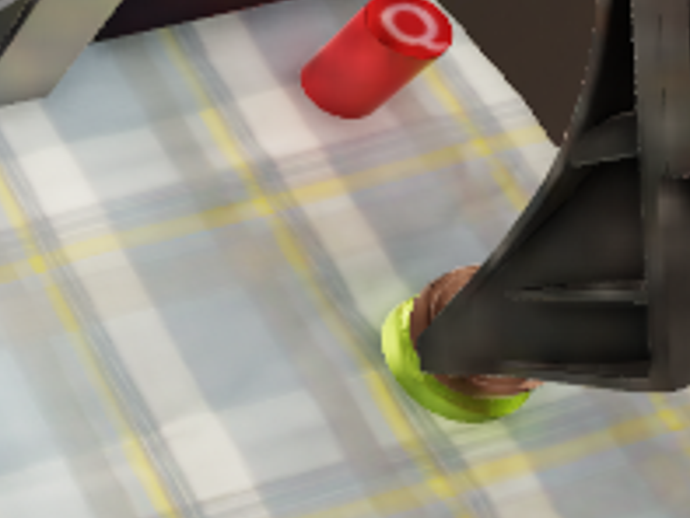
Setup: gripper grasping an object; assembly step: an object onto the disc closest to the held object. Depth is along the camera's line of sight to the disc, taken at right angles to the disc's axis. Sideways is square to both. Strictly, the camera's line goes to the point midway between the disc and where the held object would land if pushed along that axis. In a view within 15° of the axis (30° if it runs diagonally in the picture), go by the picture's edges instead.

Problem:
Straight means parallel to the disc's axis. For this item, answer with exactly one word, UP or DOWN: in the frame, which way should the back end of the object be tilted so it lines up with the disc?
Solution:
UP
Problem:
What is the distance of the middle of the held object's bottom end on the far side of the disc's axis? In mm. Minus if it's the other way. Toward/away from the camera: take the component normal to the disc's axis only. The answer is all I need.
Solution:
2
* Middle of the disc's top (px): (465, 350)
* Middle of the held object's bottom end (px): (477, 335)
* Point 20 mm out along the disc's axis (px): (527, 317)
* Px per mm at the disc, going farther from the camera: 2.5
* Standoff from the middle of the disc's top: 5 mm
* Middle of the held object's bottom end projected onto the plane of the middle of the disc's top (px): (464, 342)
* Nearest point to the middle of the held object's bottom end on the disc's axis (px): (479, 343)
